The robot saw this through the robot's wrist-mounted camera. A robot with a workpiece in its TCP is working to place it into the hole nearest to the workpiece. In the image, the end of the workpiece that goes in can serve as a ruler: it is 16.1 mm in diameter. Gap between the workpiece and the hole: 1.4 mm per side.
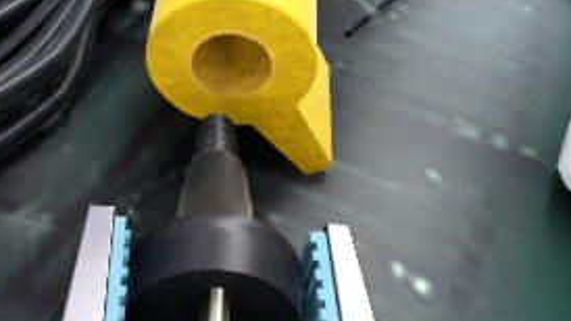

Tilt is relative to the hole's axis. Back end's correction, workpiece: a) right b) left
b

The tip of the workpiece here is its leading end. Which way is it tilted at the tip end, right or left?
left

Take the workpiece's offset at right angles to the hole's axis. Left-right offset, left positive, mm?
2.1 mm

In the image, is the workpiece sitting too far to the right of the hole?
No

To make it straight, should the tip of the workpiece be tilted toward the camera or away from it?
The tip should be tilted 10° toward the camera.

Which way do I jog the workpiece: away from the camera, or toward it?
toward

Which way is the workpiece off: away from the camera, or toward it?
away
